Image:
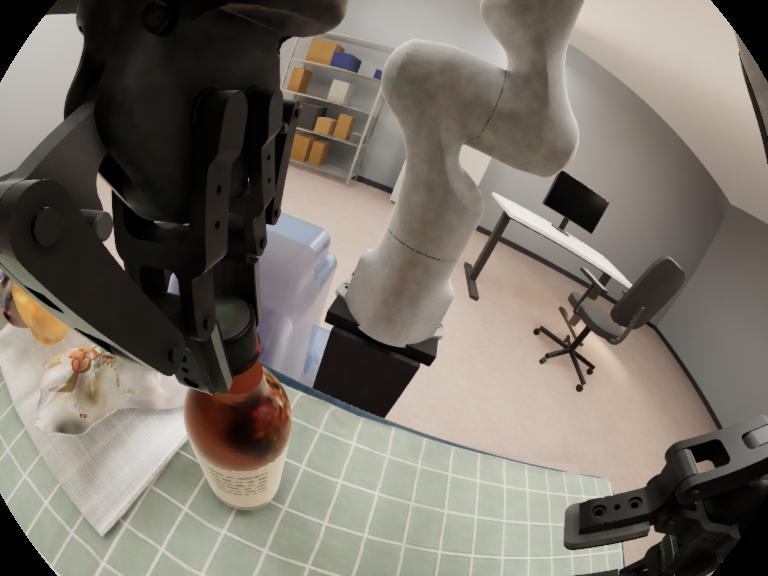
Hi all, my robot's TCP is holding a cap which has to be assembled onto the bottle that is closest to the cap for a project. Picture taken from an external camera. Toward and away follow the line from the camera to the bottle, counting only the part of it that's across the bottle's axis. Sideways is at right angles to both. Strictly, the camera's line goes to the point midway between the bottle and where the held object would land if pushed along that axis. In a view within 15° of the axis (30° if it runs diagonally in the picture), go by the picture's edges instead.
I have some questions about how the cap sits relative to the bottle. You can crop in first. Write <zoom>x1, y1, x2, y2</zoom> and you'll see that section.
<zoom>150, 300, 300, 450</zoom>
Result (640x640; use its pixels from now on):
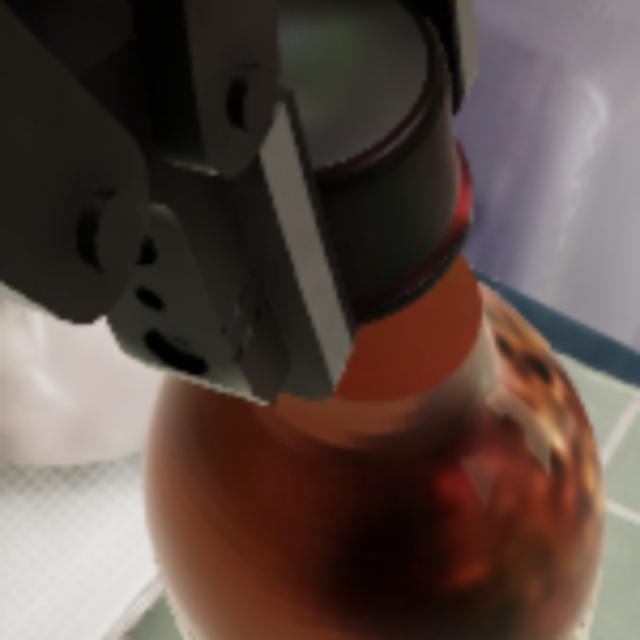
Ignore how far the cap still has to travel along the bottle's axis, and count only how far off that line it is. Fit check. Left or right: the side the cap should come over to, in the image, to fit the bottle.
Right
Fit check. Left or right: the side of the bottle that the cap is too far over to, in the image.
Left
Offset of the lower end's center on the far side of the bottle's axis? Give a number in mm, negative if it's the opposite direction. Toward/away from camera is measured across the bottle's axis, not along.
7.2
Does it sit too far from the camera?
Yes.
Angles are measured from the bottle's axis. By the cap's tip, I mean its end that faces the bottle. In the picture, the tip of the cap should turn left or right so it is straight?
left
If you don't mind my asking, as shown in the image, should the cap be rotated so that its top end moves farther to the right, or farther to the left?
Its top end should move 7° farther to the right.
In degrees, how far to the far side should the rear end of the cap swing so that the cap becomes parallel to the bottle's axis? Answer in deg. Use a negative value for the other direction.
2
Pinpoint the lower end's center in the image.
(324, 204)
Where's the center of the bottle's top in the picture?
(365, 300)
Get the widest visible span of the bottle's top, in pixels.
235 px
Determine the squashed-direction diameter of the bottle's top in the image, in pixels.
192 px
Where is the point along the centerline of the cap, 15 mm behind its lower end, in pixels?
(304, 109)
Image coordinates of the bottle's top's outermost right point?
(483, 300)
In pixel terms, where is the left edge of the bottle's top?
(247, 298)
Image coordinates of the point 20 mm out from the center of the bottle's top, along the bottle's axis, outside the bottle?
(365, 178)
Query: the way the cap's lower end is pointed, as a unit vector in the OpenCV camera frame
[-0.23, 0.76, 0.60]
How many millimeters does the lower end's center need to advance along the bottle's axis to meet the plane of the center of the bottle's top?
7.6 mm
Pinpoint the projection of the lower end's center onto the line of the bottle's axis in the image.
(365, 257)
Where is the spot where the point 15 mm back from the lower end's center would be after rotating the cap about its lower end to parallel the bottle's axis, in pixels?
(323, 105)
